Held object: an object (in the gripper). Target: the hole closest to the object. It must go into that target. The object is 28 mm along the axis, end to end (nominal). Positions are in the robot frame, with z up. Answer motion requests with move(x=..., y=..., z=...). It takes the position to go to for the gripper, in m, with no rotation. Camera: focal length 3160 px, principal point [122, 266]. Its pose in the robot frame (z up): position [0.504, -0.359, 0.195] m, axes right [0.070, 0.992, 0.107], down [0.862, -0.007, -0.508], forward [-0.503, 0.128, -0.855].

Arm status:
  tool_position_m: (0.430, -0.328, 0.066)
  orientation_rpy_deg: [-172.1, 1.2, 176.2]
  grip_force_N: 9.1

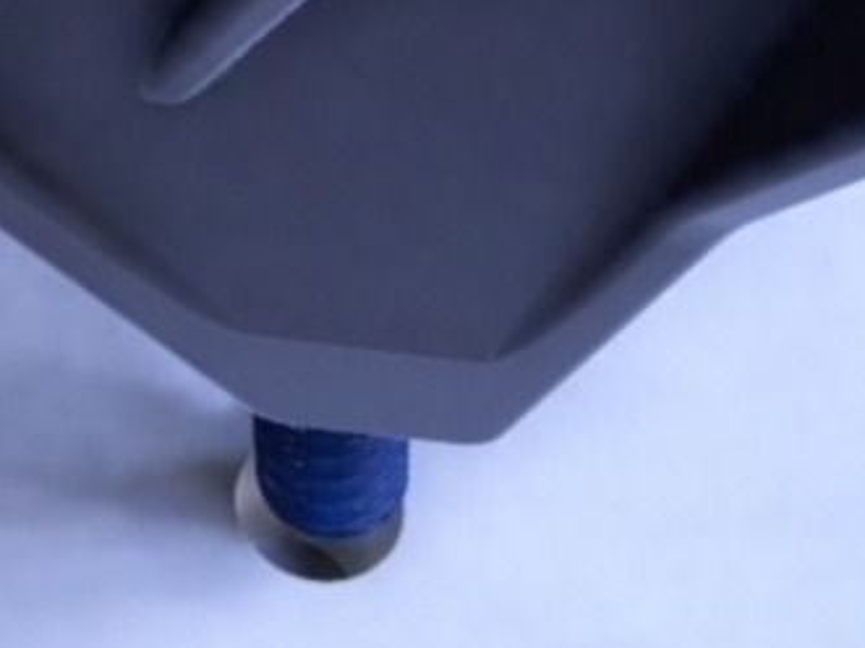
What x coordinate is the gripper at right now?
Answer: 0.430 m
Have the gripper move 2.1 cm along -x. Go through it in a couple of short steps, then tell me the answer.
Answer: Now at (0.430, -0.328, 0.066)
Move by (-0.021, 0.000, 0.000)
x: 0.430 - 0.021 = 0.409
y: -0.328 + 0.000 = -0.328
z: 0.066 + 0.000 = 0.066
Answer: move(x=0.409, y=-0.328, z=0.066)
